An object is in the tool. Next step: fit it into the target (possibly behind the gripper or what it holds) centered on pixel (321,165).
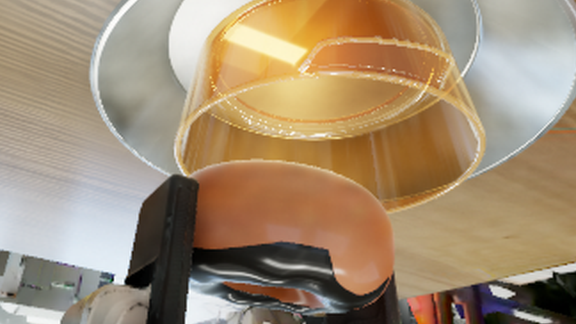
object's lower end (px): [276, 188]
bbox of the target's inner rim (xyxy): [180, 78, 477, 218]
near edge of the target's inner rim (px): [326, 77]
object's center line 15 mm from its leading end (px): [272, 244]
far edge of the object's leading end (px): [280, 213]
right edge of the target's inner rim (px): [473, 165]
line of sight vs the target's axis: 62°
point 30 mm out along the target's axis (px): [326, 270]
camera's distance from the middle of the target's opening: 14.5 cm
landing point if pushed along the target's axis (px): [277, 156]

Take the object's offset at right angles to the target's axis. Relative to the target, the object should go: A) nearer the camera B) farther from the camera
B

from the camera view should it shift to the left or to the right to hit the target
to the right

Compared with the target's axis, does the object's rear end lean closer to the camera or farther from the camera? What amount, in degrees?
6° farther

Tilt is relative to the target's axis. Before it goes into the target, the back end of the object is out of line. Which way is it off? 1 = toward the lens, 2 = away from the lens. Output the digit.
2
